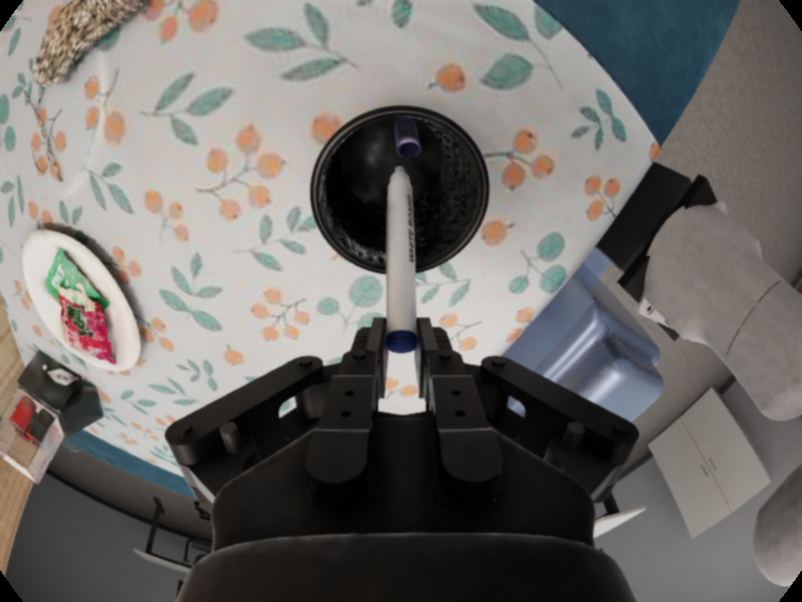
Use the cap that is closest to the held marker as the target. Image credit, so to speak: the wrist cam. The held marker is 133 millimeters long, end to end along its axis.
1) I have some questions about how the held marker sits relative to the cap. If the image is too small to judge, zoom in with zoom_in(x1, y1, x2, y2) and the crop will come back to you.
zoom_in(350, 120, 460, 230)
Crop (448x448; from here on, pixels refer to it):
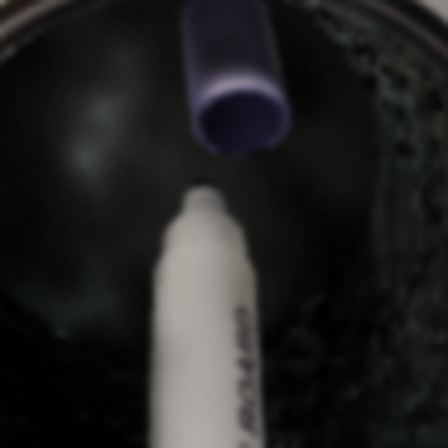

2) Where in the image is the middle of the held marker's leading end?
(203, 181)

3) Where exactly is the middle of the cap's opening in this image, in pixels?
(241, 122)

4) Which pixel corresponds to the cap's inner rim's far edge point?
(245, 151)

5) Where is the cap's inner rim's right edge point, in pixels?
(283, 117)

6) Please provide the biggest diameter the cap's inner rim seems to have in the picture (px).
83 px

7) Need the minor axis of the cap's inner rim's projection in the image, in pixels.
59 px

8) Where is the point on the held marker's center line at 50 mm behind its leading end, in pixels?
(205, 385)

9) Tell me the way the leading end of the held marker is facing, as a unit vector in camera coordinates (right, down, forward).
[-0.01, -0.86, 0.52]

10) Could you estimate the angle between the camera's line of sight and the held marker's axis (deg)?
35°

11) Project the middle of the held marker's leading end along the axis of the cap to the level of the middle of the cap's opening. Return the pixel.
(201, 166)

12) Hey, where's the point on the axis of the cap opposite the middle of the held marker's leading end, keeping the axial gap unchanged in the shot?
(244, 137)

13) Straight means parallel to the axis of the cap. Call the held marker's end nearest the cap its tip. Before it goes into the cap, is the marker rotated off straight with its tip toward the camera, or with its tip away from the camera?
It's rotated with its tip away from the camera.

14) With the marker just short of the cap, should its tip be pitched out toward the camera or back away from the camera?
Out toward the camera

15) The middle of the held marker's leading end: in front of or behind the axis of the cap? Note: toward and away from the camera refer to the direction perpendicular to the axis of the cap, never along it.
behind

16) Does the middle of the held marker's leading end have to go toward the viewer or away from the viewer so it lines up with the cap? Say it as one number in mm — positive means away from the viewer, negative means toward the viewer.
-9.0

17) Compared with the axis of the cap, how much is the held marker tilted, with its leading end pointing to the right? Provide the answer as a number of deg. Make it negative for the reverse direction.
+4

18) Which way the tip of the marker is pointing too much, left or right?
It points too much to the right.
